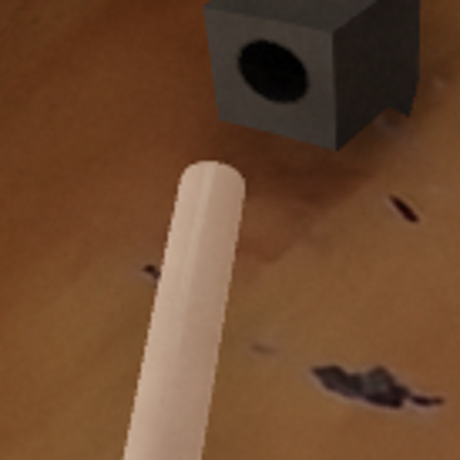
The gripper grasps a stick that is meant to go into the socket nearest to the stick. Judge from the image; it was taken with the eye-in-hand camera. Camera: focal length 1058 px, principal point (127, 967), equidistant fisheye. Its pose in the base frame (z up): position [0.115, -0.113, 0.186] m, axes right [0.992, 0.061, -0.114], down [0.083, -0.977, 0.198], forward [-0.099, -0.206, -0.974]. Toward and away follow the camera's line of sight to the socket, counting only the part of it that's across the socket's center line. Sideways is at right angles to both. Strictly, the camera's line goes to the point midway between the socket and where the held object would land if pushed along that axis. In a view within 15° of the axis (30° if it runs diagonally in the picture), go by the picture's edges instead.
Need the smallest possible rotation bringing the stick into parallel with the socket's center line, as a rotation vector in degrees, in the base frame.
[-5, -7, -26]
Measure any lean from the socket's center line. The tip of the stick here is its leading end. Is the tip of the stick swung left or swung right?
It's swung left.
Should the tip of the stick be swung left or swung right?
It should be swung right.
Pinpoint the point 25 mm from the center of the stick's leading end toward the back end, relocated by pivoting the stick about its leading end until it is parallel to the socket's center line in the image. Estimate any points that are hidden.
(128, 260)
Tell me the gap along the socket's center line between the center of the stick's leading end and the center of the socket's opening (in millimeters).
33.5
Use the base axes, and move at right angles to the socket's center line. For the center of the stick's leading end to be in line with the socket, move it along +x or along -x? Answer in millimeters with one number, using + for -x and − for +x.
6.7
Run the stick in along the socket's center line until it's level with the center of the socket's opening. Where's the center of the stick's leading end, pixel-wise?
(308, 100)
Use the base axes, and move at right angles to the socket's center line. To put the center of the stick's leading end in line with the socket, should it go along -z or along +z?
+z
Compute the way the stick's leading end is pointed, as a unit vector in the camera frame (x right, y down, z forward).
[0.13, -0.99, 0.07]
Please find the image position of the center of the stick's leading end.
(213, 183)
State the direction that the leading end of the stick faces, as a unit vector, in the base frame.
[0.04, 0.96, -0.28]
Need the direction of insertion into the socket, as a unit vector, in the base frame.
[0.48, 0.81, -0.32]
